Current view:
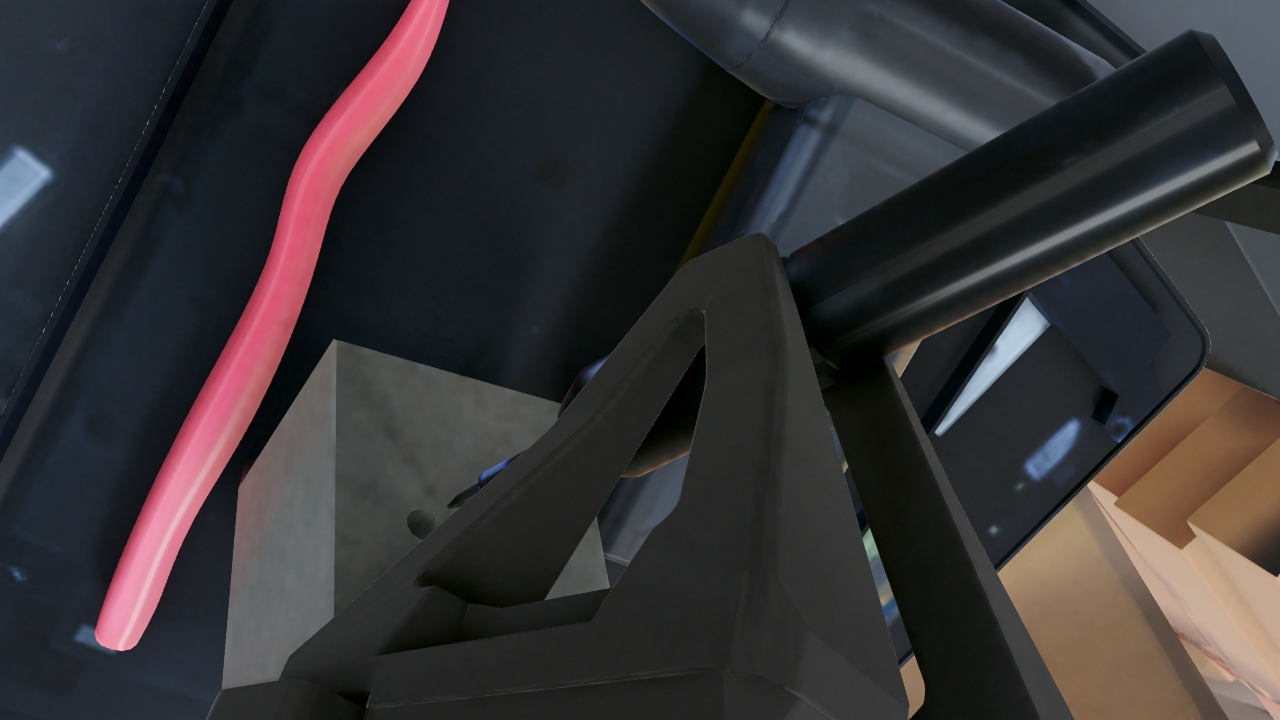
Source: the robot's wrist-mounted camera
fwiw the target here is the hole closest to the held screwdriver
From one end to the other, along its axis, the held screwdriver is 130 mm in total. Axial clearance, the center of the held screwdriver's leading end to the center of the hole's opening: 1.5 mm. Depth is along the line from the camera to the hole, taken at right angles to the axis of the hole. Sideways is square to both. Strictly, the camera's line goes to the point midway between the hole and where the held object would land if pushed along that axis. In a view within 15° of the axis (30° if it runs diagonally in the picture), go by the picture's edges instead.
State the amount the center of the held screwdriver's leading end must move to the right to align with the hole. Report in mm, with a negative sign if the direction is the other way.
-1.3
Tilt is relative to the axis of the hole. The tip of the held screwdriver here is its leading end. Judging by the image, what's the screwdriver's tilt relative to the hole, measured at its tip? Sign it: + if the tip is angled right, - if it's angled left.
-16°
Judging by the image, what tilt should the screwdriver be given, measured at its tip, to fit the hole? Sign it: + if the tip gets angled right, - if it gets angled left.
16°
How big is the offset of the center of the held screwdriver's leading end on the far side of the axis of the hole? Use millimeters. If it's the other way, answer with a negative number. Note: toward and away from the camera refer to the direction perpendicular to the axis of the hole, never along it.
5.4
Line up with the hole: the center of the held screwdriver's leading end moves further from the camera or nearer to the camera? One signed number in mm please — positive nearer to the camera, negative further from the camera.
5.4
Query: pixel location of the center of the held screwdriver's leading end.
(448, 506)
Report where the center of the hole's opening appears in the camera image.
(423, 524)
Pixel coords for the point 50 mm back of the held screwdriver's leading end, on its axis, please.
(675, 389)
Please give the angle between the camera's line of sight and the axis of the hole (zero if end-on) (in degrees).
42 deg
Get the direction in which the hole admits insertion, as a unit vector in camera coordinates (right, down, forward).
[-0.57, 0.62, 0.55]
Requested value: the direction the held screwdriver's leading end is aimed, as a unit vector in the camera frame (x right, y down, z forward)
[-0.76, 0.42, 0.49]
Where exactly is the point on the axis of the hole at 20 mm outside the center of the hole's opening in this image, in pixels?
(480, 458)
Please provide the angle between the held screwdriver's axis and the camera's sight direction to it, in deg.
47 deg
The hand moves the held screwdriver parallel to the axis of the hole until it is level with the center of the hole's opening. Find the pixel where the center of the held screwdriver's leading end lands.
(444, 511)
